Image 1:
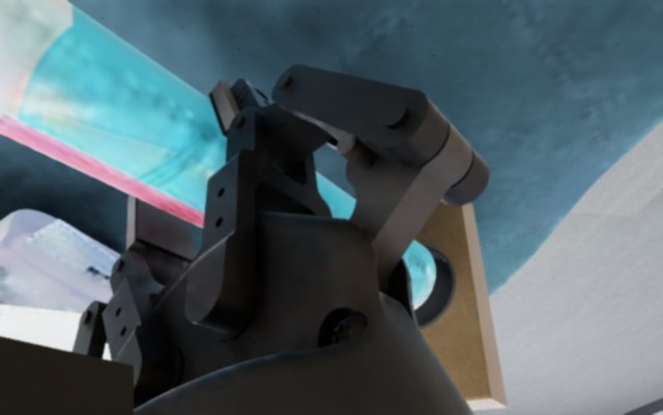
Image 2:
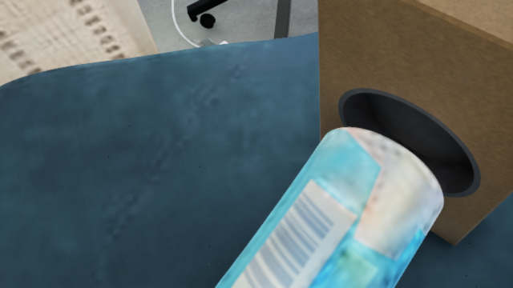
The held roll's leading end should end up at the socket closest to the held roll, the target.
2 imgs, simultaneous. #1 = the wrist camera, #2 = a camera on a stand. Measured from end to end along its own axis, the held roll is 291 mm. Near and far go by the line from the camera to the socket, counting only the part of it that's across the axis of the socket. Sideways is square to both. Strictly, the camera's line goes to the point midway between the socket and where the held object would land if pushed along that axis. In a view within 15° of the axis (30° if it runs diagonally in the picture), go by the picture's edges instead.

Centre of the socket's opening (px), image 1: [411, 286]
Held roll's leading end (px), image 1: [402, 279]
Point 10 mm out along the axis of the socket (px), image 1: [403, 280]
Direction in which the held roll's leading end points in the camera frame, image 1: [0.65, 0.42, 0.63]
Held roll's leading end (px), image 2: [382, 168]
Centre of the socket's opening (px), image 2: [402, 145]
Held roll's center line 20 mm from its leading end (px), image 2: [353, 212]
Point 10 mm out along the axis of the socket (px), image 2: [387, 165]
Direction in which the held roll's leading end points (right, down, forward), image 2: [0.60, -0.73, 0.34]
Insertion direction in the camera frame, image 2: [0.64, -0.72, 0.27]
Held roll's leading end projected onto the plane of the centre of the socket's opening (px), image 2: [401, 144]
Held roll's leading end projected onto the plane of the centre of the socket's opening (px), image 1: [412, 286]
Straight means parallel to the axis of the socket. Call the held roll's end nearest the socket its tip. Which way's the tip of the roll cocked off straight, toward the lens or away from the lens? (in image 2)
Away
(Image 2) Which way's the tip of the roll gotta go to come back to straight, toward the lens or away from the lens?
Toward
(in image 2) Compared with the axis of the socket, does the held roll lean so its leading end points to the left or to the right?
Left
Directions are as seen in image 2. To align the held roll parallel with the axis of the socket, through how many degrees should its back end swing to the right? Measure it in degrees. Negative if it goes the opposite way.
-3
